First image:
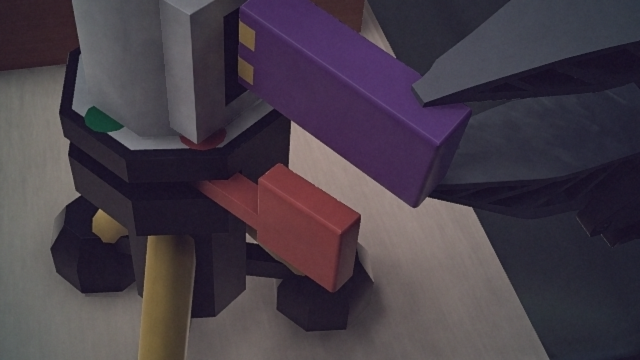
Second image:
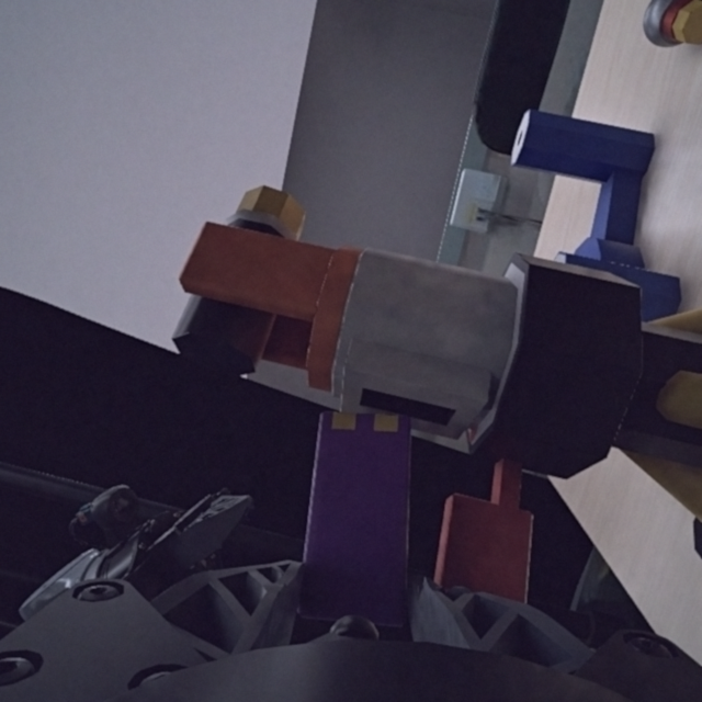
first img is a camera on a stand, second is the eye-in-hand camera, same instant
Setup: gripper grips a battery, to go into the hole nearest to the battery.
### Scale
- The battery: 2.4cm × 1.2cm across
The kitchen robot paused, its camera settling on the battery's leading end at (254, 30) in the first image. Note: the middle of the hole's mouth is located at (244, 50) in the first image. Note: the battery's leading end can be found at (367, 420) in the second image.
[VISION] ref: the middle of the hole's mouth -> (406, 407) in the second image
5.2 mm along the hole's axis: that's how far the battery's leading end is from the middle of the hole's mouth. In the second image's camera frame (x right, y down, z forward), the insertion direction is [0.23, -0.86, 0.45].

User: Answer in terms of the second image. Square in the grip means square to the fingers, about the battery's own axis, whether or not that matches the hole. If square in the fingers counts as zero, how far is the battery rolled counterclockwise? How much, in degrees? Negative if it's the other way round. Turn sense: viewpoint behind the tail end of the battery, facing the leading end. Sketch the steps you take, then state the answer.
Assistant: Across its leading end, its midline runs from (323, 418) to (411, 422)
Square in the fingers, that would run from (323, 416) to (410, 424)
So it's rolled about 8° counterclockwise
=> +8
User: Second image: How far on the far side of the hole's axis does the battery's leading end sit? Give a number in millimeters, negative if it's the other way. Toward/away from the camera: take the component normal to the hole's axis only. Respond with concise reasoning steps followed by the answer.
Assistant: The second image: leading end at (367, 420), hole at (406, 407)
The first image: leading end at (254, 30), hole at (244, 50)
Let g be the gap along the axis, d the offset away from the second image's camera, and s the offset to the right in the second image
s ≈ -9.6 mm
In the second image it looks 5.5 mm out along the axis: 0.93 g + 0.37 d + 0.01 s = 5.5
In the first image it looks -4.7 mm across the axis (down is positive): 0.75 d + 0.67 s = -4.7
Solving: g = 5.1 mm, d = 2.3 mm
=> +2.3
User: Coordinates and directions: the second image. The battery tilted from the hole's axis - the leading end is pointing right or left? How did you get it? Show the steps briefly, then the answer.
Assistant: Leading end at (367, 420)
30 mm back along its center line: (358, 535)
If it were straight, that would be at (340, 532)
The difference has a component of 18.3 px right
At about 4.08 px/mm, that's 18.3 / 4.08 = 4.5 mm
Its tail end leans asin(4.5 / 30) = 9° that way, so its leading end points left
=> left
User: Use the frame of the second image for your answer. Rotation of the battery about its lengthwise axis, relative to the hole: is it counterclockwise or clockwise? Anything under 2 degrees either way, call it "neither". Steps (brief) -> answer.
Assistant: Across its leading end, its midline runs from (323, 418) to (411, 422)
Matched to the hole, that would run from (323, 415) to (410, 424)
So it's rolled about 8° counterclockwise
=> counterclockwise
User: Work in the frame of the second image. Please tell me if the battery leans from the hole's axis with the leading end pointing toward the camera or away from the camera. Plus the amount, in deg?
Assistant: 1 degree away
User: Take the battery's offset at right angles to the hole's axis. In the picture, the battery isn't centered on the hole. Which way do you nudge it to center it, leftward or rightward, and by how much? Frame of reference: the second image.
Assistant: Rightward, 9.6 mm
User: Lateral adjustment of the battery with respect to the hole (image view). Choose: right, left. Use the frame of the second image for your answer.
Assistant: Right
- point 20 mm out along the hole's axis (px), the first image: (314, 90)
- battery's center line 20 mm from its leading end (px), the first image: (328, 82)
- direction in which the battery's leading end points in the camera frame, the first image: [-0.78, -0.57, 0.27]
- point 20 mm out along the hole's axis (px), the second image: (391, 479)
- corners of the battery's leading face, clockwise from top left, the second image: (320, 409), (411, 413), (411, 429), (326, 425)
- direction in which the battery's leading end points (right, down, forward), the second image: [0.08, -0.88, 0.47]
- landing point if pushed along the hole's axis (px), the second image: (371, 402)
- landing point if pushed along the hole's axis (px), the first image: (236, 20)
